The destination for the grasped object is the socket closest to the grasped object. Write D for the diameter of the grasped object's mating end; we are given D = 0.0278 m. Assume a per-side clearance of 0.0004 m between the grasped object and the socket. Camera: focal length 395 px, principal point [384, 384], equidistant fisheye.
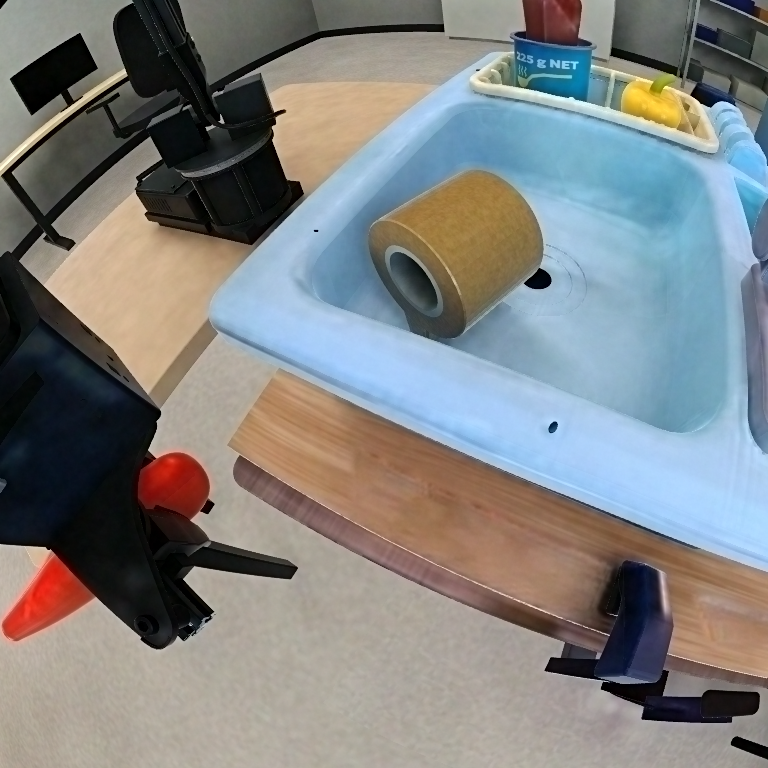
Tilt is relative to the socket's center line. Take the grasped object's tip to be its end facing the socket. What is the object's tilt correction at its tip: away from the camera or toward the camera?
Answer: The tip needs 25° toward the camera.
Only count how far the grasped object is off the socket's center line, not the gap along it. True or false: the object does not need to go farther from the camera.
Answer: True
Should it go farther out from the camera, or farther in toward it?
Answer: Farther in toward the camera, 10.9 mm.
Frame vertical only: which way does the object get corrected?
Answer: Toward the top
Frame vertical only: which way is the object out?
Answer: Toward the bottom
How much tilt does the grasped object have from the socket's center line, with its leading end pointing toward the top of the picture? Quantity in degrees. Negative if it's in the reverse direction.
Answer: -1
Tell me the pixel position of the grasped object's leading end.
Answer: [200, 466]
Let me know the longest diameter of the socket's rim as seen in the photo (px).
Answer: 70 px
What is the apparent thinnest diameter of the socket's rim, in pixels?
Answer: 29 px
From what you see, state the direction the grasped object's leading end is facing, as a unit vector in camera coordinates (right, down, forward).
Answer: [0.59, -0.53, 0.61]
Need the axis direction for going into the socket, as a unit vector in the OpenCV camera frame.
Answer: [0.76, -0.62, 0.22]
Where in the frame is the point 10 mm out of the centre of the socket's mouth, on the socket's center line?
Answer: [394, 295]
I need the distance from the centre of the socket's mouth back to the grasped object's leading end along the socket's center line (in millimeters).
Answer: 112.9 mm
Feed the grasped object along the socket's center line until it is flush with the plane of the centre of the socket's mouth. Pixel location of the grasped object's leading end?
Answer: [412, 299]
